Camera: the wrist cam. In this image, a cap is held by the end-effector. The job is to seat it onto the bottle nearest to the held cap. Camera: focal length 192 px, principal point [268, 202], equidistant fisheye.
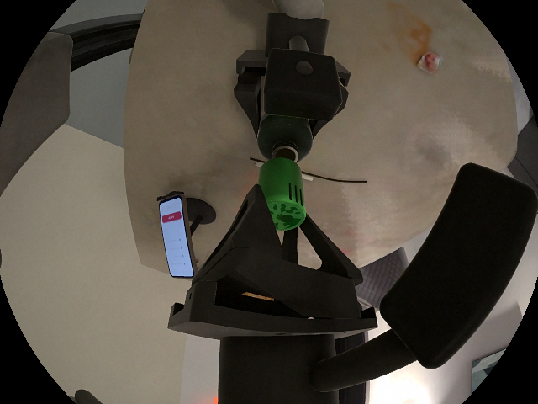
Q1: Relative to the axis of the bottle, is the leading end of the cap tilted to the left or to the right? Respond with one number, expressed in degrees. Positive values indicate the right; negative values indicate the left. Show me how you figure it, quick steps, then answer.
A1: Leading end at [280, 174]
30 mm back along its center line: [280, 200]
If it were straight, that would be at [279, 201]
The difference has a component of 0.3 px to the right
At about 1.33 px/mm, that's 0.3 / 1.33 = 0.2 mm
Its tail end leans asin(0.2 / 30) = 0° that way
Answer: 0

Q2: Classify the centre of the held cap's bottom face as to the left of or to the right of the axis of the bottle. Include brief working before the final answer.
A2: Leading end at [280, 174], bottle at [285, 157]
Gap along the axis ≈ 27.6 mm
Pushed straight on, it lands at [280, 155]
Its miss has a component of 4.6 px to the left
Scale that way ≈ 1.03 px/mm
Offset = 4.6 / 1.03 = 4.5 mm
Answer: left

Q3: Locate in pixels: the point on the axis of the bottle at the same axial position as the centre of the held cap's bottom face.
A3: [285, 176]
